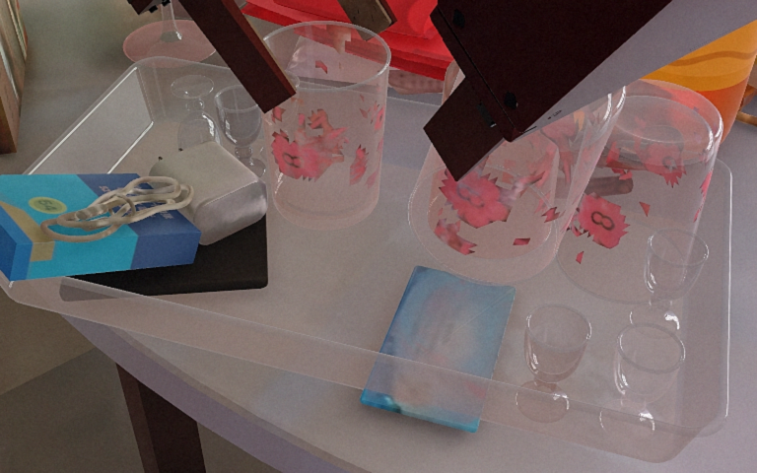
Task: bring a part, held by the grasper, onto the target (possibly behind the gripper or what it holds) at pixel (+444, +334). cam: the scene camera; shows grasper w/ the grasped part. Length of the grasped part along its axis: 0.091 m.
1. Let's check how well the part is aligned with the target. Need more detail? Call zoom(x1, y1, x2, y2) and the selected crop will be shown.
zoom(230, 53, 650, 473)
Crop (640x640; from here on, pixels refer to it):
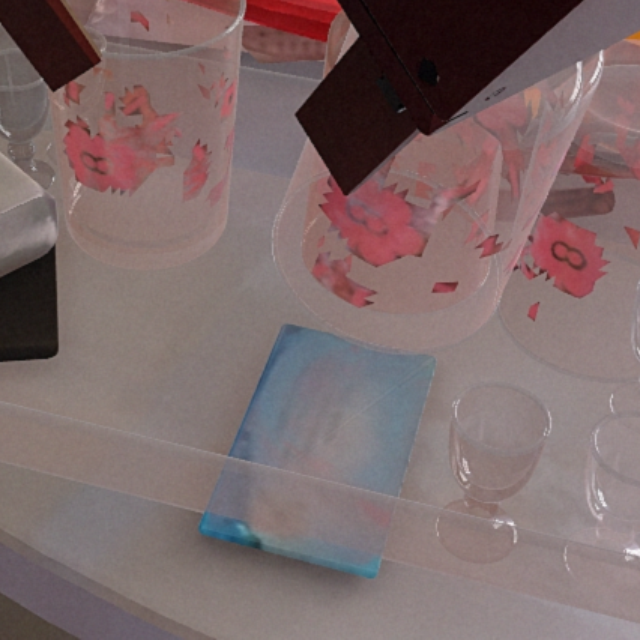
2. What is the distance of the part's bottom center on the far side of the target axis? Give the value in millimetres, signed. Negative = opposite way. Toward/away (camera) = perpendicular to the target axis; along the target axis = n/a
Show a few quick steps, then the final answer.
Bottom at [387, 256], target at [328, 428]
Gap along the axis ≈ 61.0 mm
Pushed straight on, it lands at [369, 405]
Its miss has a component of 28.2 px further from the camera
Scale that way ≈ 2.34 px/mm
Offset = 28.2 / 2.34 = 12.1 mm
Final answer: +12.1
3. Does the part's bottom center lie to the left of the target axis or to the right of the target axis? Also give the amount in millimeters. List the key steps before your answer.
Bottom at [387, 256], target at [328, 428]
Gap along the axis ≈ 61.0 mm
Pushed straight on, it lands at [369, 405]
Its miss has a component of 38.1 px to the right
Scale that way ≈ 3.23 px/mm
Offset = 38.1 / 3.23 = 11.8 mm
Final answer: Right, 11.8 mm
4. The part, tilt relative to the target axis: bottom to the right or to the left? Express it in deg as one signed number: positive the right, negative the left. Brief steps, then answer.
Bottom at [387, 256]
30 mm back along its center line: [416, 188]
If it were straight, that would be at [397, 172]
The difference has a component of 20.0 px to the right
At about 3.75 px/mm, that's 20.0 / 3.75 = 5.3 mm
Its top leans asin(5.3 / 30) = 10° that way, so its bottom points to the left
Final answer: -10
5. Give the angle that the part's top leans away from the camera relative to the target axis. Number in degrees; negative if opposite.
-10
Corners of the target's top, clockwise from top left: [282, 320], [439, 355], [382, 557], [202, 511]
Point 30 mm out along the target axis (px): [334, 359]
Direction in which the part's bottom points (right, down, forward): [-0.17, 0.59, 0.79]
